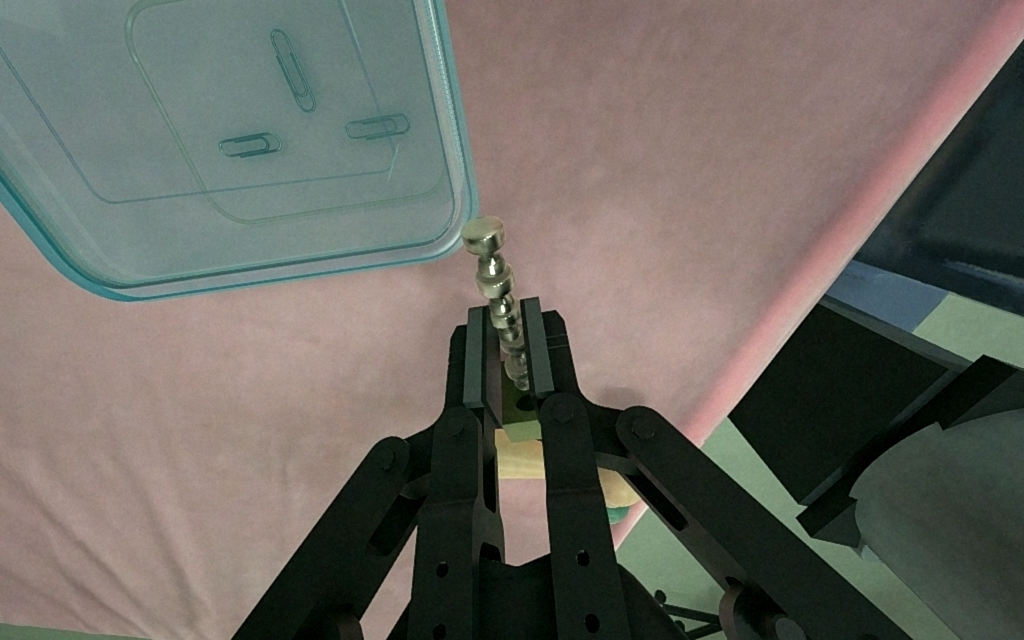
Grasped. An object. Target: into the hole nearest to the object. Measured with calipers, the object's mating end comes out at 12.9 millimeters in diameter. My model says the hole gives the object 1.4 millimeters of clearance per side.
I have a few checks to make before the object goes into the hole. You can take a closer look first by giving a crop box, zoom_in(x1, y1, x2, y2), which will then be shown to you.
zoom_in(480, 320, 630, 470)
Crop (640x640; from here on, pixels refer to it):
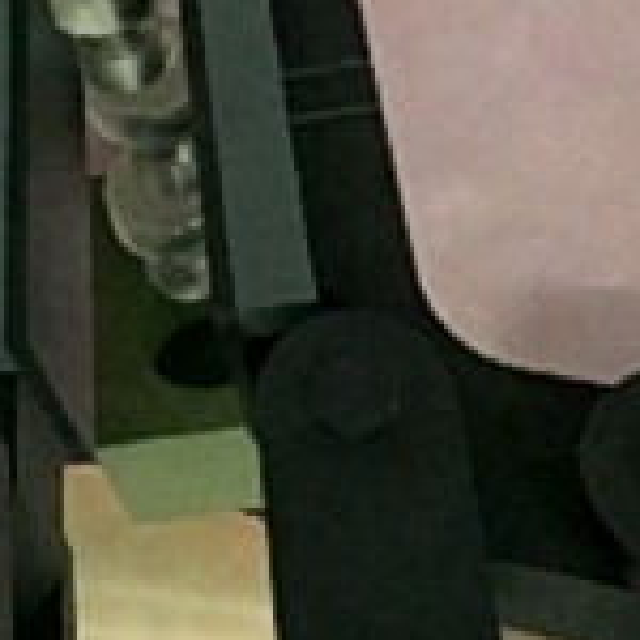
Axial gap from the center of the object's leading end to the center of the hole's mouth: 5 mm
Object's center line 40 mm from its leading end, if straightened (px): [156, 101]
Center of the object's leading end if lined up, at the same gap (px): [198, 302]
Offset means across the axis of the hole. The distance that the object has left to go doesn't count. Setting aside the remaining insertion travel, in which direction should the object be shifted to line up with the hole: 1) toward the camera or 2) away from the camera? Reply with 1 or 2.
1
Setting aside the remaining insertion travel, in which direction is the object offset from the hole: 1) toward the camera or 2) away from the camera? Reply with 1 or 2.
2
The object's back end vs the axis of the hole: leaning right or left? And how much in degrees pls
Left, 2°
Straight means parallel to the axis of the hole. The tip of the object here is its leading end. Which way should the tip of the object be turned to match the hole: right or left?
Left
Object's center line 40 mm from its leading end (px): [122, 18]
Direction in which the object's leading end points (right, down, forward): [0.19, 0.68, 0.70]
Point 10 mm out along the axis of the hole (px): [195, 286]
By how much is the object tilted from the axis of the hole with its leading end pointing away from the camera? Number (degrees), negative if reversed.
-14
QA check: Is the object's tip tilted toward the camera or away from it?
The tip is tilted 14° toward the camera.
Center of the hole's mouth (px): [202, 318]
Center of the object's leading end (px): [193, 269]
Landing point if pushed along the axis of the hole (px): [197, 286]
